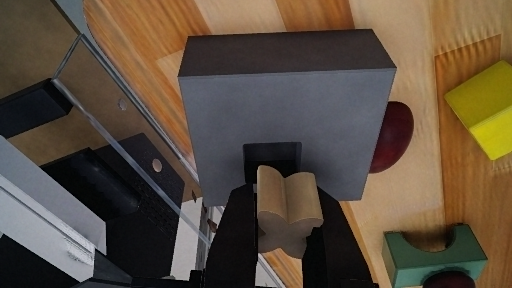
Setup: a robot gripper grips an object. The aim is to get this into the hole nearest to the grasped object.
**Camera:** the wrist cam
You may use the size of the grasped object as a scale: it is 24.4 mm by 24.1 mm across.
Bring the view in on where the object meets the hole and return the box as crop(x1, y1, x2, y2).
crop(220, 130, 370, 280)
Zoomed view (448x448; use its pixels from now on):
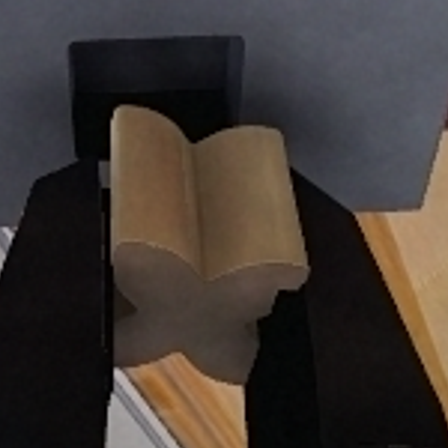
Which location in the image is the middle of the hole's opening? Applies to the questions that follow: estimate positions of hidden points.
(156, 101)
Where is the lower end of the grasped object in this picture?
(180, 178)
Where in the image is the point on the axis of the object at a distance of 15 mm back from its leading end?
(186, 256)
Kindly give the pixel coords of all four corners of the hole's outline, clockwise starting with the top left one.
(66, 41), (246, 33), (236, 155), (75, 161)
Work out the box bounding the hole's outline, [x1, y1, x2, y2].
[66, 33, 246, 161]
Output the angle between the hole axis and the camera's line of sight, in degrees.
46
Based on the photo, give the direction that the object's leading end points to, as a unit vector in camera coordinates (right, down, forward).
[0.00, -0.59, 0.81]
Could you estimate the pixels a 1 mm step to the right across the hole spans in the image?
6.5
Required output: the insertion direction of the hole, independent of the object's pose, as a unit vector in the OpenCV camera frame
[-0.03, -0.67, 0.74]
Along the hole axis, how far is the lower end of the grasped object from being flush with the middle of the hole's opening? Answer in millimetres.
13.6 mm
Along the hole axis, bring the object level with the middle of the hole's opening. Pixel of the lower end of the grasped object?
(173, 110)
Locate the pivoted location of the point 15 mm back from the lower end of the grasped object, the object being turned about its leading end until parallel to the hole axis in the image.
(189, 263)
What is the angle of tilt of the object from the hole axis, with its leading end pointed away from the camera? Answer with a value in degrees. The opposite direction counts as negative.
+6
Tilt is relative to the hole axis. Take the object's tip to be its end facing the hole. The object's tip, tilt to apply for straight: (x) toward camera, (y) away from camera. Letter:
x
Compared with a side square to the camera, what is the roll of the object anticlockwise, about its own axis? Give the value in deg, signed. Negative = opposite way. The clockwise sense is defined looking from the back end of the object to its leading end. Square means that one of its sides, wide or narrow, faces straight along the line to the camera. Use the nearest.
-17
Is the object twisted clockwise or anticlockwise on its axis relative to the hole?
clockwise
